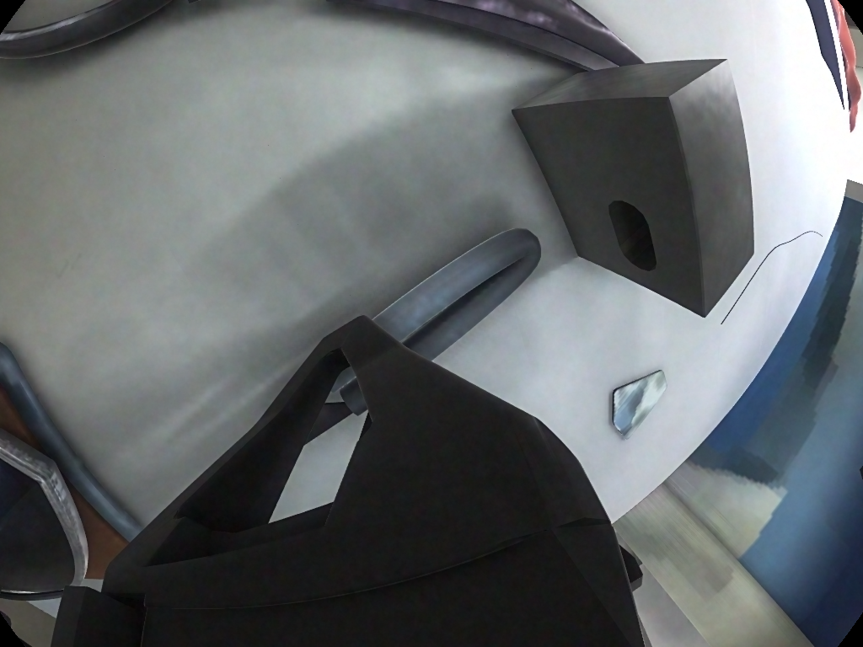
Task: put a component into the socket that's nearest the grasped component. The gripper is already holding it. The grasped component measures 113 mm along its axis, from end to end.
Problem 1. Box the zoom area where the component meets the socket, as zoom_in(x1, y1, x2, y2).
zoom_in(380, 50, 810, 480)
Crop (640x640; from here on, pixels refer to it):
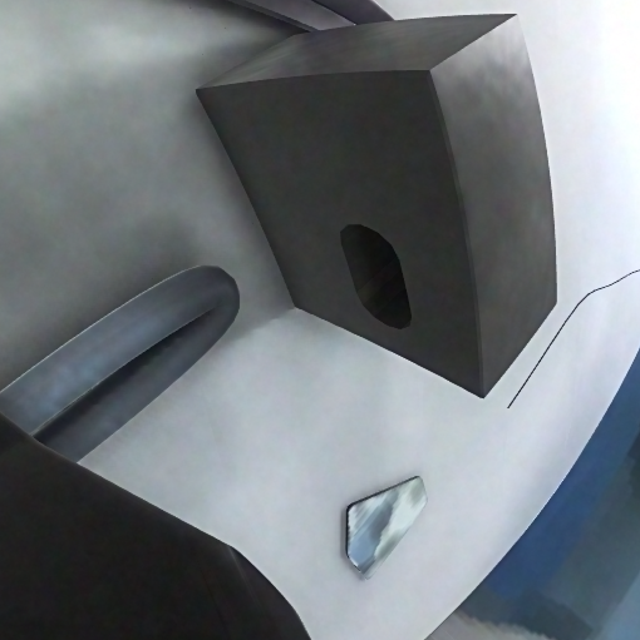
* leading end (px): (231, 281)
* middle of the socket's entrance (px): (376, 278)
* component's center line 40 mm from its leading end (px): (68, 406)
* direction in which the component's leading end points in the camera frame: [0.79, -0.61, 0.07]
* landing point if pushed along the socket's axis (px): (305, 224)
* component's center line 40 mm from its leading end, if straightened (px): (69, 408)

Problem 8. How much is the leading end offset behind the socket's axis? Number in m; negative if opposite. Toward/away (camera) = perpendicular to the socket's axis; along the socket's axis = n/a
+0.008

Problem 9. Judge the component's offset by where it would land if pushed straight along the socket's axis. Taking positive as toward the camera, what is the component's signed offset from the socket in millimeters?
-8 mm

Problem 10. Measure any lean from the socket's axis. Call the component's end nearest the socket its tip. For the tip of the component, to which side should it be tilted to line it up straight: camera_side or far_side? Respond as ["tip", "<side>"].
["tip", "camera_side"]
